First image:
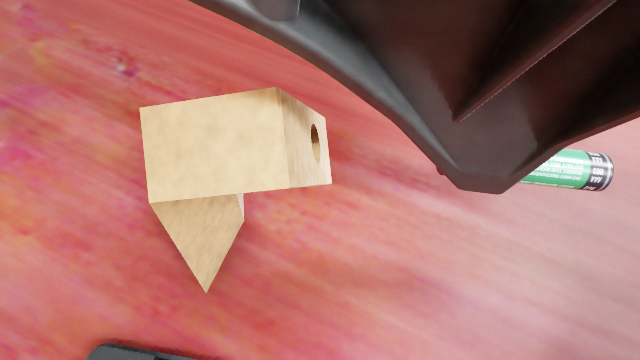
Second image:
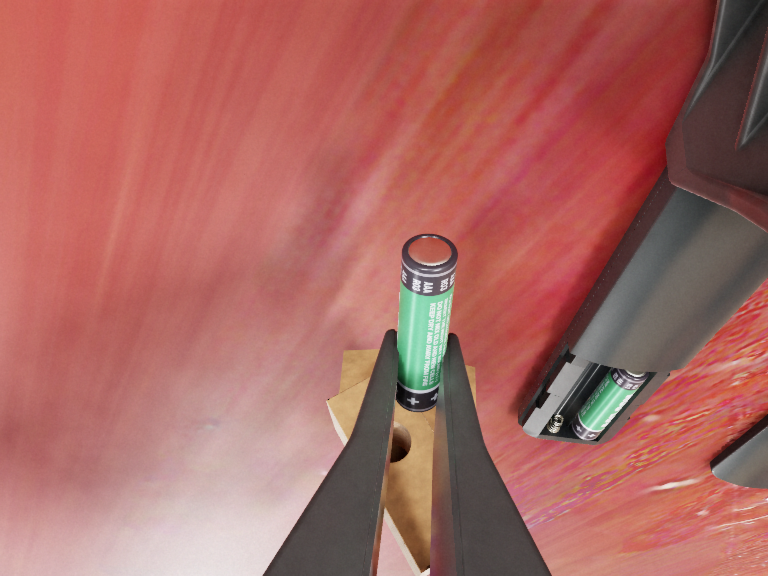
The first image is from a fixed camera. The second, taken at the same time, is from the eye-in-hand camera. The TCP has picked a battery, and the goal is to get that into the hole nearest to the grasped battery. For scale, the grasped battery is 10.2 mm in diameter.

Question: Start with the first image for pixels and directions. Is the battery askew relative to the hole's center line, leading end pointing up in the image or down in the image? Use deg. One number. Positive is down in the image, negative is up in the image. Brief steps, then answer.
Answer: Leading end at [437, 154]
30 mm back along its center line: [549, 166]
If it were straight, that would be at [564, 140]
The difference has a component of 26.5 px down in the image
At about 3.99 px/mm, that's 26.5 / 3.99 = 6.6 mm
Its tail end leans asin(6.6 / 30) = 13° that way, so its leading end points up in the image
Answer: -13

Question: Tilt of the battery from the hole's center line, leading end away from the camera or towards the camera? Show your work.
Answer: If it were straight, the battery would be seen about 93° from end-on
It's seen about 108° from end-on
Its tail end leans 108 - 93 = 15° away from the camera, so its leading end points towards the camera
Answer: towards

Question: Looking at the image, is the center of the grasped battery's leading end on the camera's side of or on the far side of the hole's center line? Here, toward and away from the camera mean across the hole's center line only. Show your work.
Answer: The first image: leading end at [437, 154], hole at [315, 143]
The second image: leading end at [416, 398], hole at [390, 441]
Let g be the gap along the axis, d the offset away from the first image's camera, and s the offset downward in the first image
s ≈ 6.6 mm
In the first image it looks 30.2 mm out along the axis: 0.98 g + 0.2 d - 0.01 s = 30.2
In the second image it looks 9.2 mm out along the axis: 0.23 g + 0.84 d + 0.5 s = 9.2
Solving: g = 31.2 mm, d = -1.5 mm
Answer: camera's side

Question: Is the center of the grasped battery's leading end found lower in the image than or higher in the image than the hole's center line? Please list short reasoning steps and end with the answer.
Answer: Leading end at [437, 154], hole at [315, 143]
Gap along the axis ≈ 31.2 mm
Pushed straight in, it lands at [317, 168]
Its miss has a component of 24.6 px down in the image
Scale that way ≈ 3.73 px/mm
Offset = 24.6 / 3.73 = 6.6 mm
Answer: lower
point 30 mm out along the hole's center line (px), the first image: [429, 129]
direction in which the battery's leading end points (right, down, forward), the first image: [-0.99, -0.10, -0.08]
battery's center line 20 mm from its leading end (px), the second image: [422, 339]
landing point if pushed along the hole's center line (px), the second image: [414, 432]
